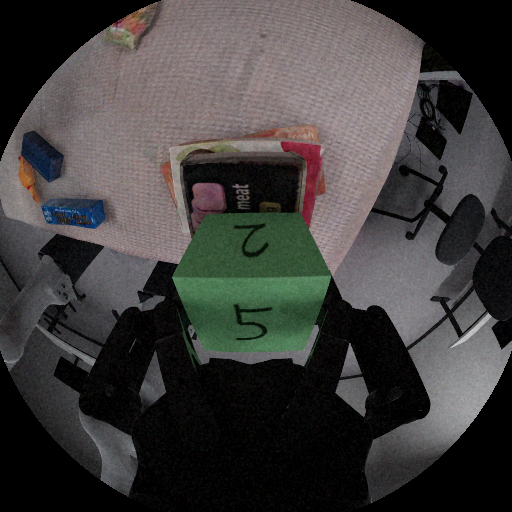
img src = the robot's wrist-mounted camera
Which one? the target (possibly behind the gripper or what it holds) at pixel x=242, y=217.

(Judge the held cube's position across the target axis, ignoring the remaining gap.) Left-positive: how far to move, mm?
11.0 mm

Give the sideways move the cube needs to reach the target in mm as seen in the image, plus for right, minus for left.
-11.0 mm

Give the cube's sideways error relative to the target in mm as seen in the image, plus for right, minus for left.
+11.0 mm

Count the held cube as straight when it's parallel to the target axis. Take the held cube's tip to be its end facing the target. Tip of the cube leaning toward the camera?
No

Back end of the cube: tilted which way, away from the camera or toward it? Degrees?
Toward the camera, 4°

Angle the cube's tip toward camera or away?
toward

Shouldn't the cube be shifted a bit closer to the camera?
Yes

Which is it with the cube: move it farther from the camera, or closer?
Move it closer to the camera, 27.4 mm.

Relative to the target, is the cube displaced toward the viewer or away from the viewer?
Away from the viewer
